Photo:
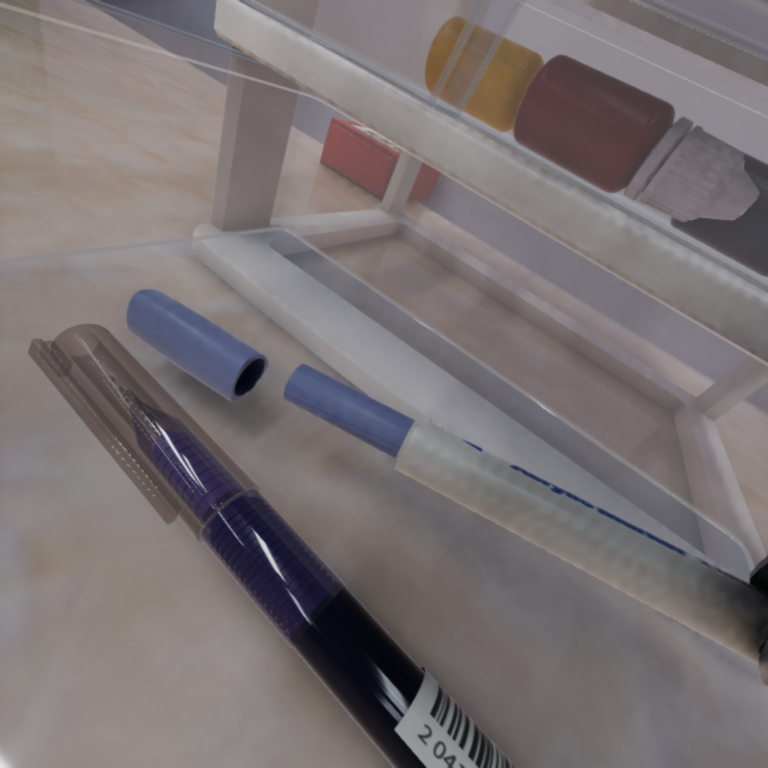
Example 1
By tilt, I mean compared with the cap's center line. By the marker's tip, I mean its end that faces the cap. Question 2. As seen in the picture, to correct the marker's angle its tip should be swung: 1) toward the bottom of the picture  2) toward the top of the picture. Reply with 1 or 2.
2
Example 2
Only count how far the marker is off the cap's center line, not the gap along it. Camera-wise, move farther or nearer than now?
Farther
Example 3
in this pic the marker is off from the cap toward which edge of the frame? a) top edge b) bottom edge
a
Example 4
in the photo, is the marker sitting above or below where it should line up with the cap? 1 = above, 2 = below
1
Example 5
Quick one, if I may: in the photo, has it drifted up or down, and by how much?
Up, 4.5 mm
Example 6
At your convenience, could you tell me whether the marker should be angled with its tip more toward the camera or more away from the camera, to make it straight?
Toward
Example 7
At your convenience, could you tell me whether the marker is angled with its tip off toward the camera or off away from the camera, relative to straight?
Away
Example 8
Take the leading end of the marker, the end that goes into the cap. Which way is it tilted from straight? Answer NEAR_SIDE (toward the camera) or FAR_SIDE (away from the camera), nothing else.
FAR_SIDE
